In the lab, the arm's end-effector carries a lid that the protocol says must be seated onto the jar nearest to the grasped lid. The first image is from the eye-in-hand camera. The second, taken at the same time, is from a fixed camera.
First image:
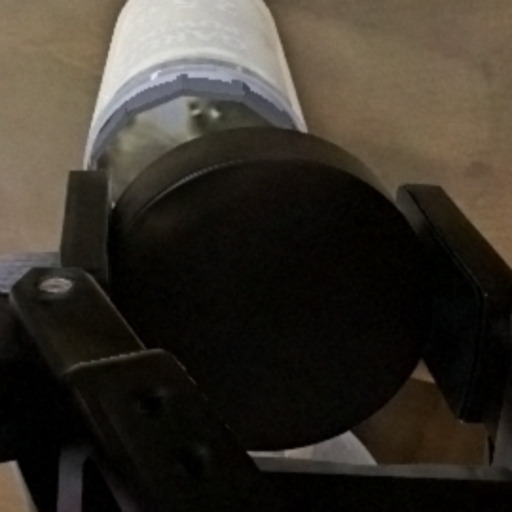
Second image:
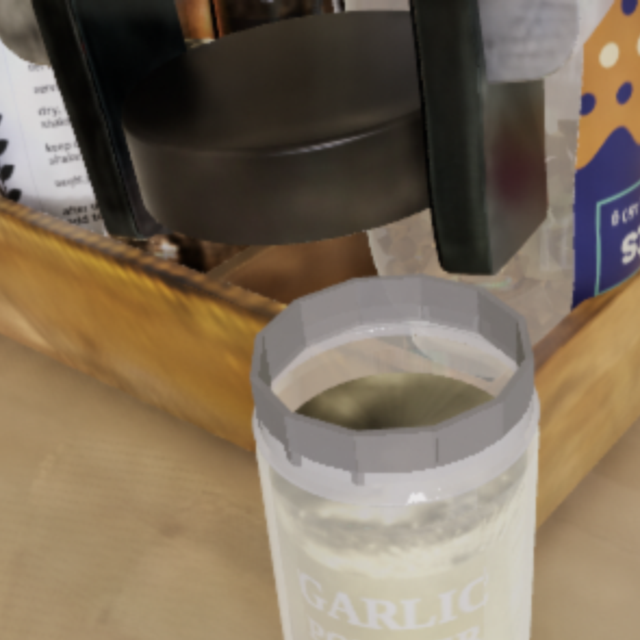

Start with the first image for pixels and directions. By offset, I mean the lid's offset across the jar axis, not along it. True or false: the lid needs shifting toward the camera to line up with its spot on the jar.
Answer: False

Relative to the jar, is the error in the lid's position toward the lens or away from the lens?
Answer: Toward the lens

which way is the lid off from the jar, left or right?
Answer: right

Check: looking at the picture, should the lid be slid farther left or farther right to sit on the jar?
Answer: Farther left

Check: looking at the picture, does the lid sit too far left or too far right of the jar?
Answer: Too far right

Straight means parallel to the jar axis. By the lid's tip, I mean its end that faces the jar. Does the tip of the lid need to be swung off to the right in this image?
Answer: Yes.
